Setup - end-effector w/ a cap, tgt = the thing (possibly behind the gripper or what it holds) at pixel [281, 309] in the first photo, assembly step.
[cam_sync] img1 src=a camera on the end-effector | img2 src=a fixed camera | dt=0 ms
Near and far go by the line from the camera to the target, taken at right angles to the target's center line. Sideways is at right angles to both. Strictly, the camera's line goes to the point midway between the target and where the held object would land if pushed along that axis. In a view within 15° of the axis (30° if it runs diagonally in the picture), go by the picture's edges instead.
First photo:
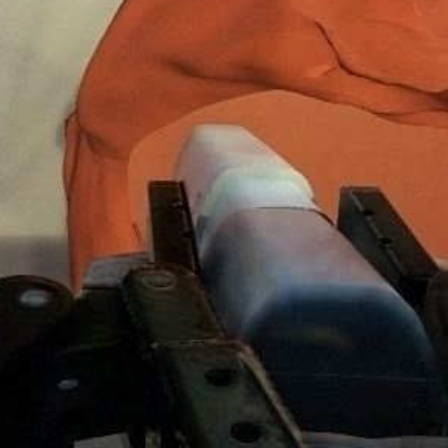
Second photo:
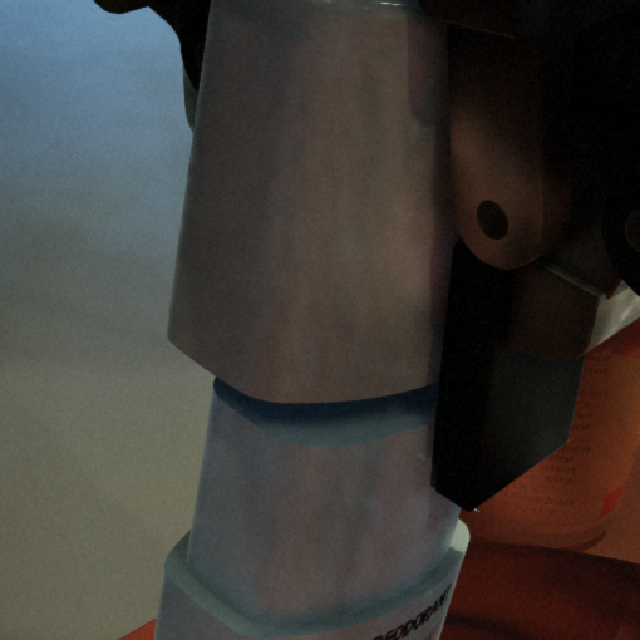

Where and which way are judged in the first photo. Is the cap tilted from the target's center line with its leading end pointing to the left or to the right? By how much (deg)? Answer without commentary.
0 deg
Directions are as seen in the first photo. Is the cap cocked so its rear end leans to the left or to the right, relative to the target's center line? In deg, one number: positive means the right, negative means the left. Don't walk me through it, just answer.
0
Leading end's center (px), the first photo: (269, 327)
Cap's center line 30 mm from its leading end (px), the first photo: (307, 403)
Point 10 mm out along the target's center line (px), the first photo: (292, 329)
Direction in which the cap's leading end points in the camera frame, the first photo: [0.05, -0.08, 1.00]
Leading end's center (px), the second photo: (343, 328)
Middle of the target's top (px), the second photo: (361, 376)
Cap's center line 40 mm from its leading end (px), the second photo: (408, 7)
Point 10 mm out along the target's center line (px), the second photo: (376, 306)
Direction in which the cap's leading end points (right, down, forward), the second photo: [-0.23, 0.82, 0.52]
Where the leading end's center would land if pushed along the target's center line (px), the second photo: (335, 367)
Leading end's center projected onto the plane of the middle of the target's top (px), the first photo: (264, 316)
